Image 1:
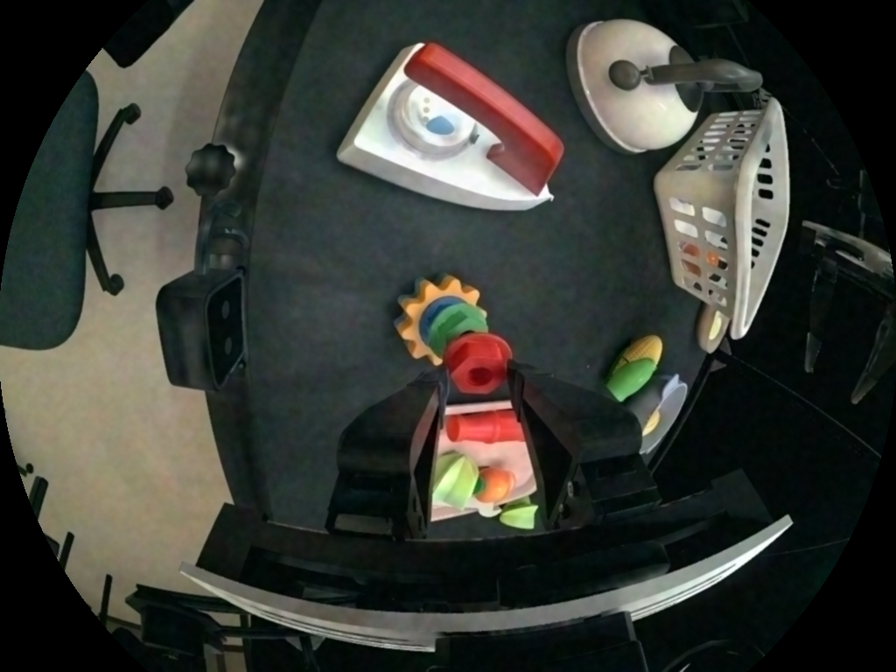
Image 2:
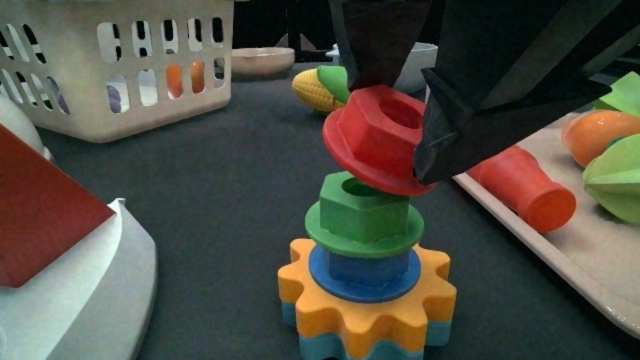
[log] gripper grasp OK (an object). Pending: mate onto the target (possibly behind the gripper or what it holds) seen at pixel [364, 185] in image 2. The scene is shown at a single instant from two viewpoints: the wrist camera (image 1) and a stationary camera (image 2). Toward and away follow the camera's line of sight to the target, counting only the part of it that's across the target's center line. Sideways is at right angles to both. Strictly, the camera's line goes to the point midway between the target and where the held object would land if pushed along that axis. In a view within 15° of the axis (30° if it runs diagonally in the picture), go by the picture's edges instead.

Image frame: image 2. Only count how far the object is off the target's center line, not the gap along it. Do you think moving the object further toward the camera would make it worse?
No
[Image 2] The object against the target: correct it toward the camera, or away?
toward the camera
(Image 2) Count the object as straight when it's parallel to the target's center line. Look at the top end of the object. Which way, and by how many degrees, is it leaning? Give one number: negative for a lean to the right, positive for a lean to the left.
-23°
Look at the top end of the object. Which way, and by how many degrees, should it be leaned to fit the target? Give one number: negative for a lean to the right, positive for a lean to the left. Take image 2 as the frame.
+23°
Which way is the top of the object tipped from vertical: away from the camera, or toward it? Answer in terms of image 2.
toward
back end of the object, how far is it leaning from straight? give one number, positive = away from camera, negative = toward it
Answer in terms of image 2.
-14°
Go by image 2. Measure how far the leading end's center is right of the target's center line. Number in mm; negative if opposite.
4.0
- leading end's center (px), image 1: [477, 358]
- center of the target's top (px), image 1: [467, 342]
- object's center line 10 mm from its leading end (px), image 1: [478, 373]
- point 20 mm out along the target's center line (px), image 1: [487, 359]
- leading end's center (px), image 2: [380, 150]
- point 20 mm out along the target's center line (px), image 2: [367, 115]
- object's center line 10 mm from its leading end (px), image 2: [397, 121]
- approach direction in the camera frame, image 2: [0.02, 0.90, 0.43]
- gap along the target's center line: 9.7 mm
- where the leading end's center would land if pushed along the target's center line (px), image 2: [379, 182]
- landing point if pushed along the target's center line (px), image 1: [468, 350]
